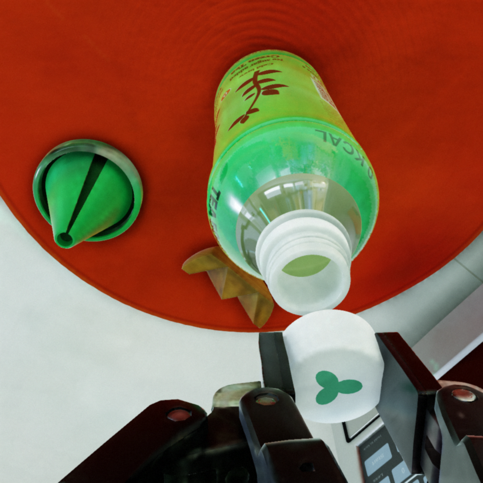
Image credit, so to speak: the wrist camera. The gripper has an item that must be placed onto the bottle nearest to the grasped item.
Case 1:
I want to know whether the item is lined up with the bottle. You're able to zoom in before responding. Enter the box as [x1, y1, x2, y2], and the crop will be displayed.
[200, 210, 440, 450]
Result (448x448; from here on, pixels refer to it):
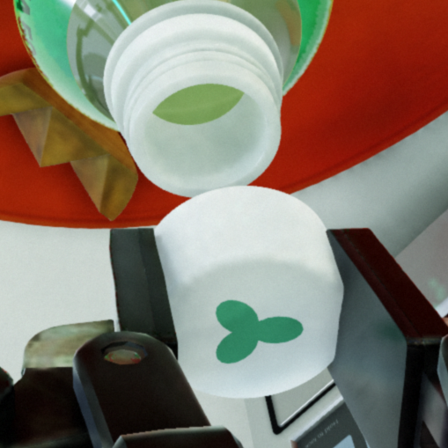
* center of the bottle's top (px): [206, 138]
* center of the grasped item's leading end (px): [235, 258]
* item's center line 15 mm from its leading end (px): [251, 324]
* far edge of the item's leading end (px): [251, 325]
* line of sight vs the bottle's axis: 34.6°
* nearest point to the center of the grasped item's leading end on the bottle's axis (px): [217, 190]
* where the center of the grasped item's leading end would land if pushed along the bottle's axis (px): [223, 203]
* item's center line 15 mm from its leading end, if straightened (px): [250, 323]

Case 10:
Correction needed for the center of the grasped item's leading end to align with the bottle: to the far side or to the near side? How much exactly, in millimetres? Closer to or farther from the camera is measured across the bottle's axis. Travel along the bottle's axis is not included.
near side, 14 mm
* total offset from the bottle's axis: 14 mm
